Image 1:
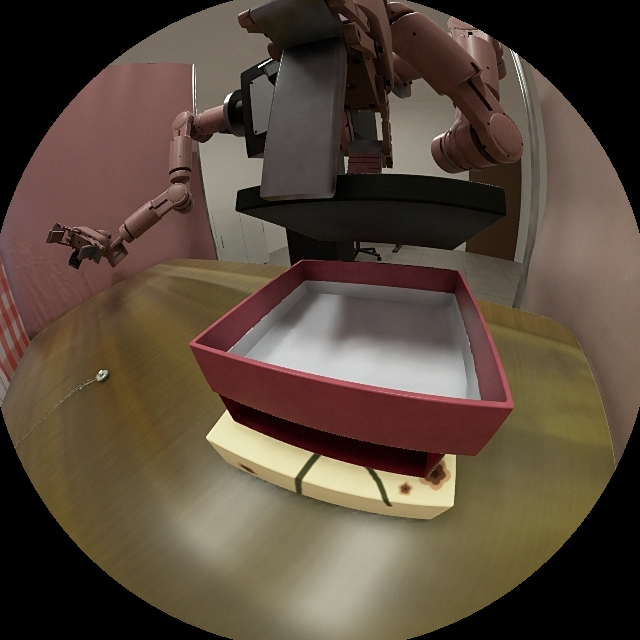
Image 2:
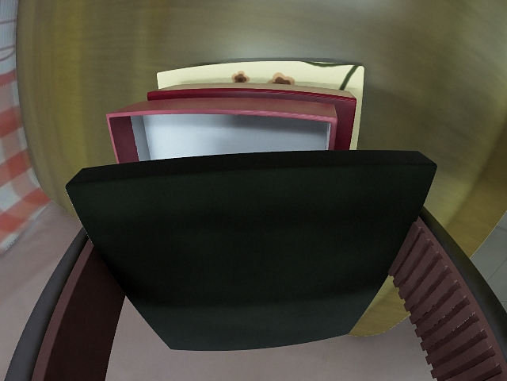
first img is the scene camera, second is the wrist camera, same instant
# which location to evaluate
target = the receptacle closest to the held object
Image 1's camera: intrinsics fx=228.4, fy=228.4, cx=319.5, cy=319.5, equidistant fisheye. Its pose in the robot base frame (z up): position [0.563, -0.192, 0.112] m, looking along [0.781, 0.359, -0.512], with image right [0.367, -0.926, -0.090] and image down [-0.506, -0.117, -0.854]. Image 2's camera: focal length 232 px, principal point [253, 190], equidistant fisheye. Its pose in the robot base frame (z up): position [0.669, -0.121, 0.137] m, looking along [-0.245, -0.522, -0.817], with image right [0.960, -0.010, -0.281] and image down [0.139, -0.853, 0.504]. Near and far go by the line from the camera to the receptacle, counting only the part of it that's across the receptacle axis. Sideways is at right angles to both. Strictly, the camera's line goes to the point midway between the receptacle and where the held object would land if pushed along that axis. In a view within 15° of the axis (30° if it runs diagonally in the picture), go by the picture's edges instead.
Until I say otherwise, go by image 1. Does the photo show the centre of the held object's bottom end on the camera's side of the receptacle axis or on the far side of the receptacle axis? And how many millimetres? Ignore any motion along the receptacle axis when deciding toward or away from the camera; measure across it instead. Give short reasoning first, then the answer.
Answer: Image 1: leading end at [375, 229], receptacle at [360, 296]
Image 2: leading end at [259, 281], receptacle at [207, 223]
Let g be the gap along the axis, d the offset away from image 1's camera, and s the offset to the right in image 1
s ≈ 5.9 mm
In image 1 it looks 27.8 mm out along the axis: 0.9 g + 0.43 d - 0.02 s = 27.8
In image 2 it looks 5.5 mm out along the axis: 0.75 g - 0.46 d + 0.48 s = 5.5
Solving: g = 19.0 mm, d = 25.2 mm
Answer: Far side, 25.2 mm

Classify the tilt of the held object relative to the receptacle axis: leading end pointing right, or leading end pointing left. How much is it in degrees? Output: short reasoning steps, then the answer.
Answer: Leading end at [375, 229]
10 mm back along its center line: [375, 207]
If it were straight, that would be at [374, 206]
The difference has a component of 1.9 px right
At about 2.41 px/mm, that's 1.9 / 2.41 = 0.8 mm
Its tail end leans asin(0.8 / 10) = 5° that way, so its leading end points left
Answer: Left, 5°

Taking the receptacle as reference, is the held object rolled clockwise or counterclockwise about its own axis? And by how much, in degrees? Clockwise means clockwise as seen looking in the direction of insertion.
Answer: Counterclockwise, 1°

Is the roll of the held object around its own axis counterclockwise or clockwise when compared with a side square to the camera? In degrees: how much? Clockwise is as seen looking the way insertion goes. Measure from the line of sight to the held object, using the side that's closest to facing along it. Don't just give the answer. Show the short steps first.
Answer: Across its leading end, its midline runs from [289, 229] to [470, 239]
Square to the camera, that would run from [283, 227] to [465, 241]
So it's rolled about 8° clockwise
Answer: Clockwise, 8°

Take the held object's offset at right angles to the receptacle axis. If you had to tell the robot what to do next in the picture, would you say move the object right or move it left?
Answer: I'd say move it left.

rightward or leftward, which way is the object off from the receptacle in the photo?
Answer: rightward

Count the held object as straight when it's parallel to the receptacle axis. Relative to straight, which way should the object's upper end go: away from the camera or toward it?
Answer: Its upper end should go toward the camera.

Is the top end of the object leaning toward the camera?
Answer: No

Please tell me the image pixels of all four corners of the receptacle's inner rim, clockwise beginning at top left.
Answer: [192, 342], [302, 260], [458, 271], [509, 403]

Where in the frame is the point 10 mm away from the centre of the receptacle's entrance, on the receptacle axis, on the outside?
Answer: [359, 268]

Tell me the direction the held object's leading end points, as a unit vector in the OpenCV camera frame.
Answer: [-0.06, 0.98, 0.21]

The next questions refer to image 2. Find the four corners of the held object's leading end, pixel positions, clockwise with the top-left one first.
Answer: [81, 167], [418, 149], [344, 319], [171, 333]

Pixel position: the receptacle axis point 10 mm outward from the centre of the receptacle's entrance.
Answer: [195, 240]

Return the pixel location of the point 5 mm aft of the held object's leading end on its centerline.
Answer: [261, 295]

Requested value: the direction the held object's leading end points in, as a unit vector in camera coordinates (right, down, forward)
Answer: [-0.08, -0.53, 0.84]

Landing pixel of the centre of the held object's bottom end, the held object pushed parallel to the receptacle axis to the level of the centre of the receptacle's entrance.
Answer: [273, 238]

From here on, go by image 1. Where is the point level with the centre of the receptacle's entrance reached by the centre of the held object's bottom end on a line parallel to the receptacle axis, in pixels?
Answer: [375, 272]
